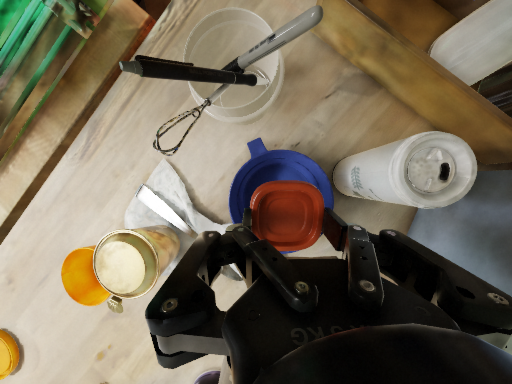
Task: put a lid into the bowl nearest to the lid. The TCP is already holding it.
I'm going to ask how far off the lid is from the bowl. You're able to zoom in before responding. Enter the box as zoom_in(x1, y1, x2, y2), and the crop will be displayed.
zoom_in(170, 100, 390, 320)
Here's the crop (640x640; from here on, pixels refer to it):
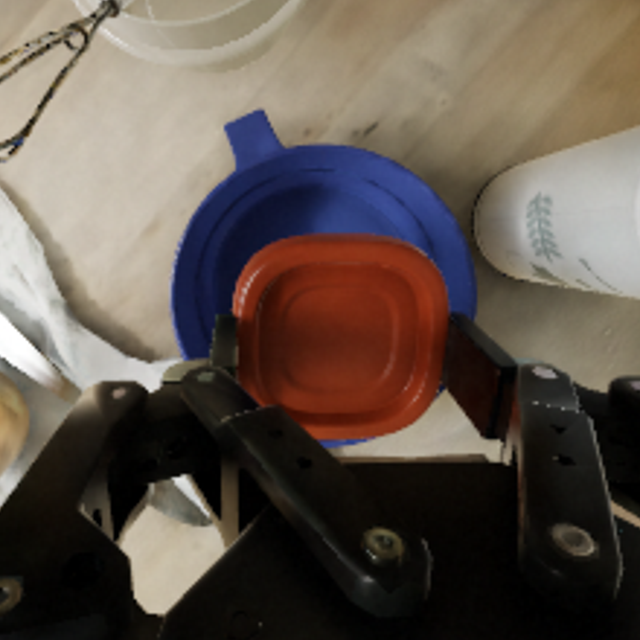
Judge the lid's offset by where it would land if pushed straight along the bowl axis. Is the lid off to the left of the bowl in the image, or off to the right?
It's off to the right.
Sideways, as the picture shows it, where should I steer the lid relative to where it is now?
Further left
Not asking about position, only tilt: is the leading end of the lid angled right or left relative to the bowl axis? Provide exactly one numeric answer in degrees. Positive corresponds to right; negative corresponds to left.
-6
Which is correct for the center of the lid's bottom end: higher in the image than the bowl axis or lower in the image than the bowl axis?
Lower
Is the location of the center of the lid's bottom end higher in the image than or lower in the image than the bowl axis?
Lower
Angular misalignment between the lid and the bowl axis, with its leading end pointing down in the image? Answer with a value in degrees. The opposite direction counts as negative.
-12
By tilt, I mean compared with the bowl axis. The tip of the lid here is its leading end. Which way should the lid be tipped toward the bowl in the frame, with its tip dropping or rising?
dropping
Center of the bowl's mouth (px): (319, 298)
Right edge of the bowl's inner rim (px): (471, 299)
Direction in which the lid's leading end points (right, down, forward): [-0.02, -0.26, 0.97]
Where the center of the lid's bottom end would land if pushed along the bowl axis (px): (333, 329)
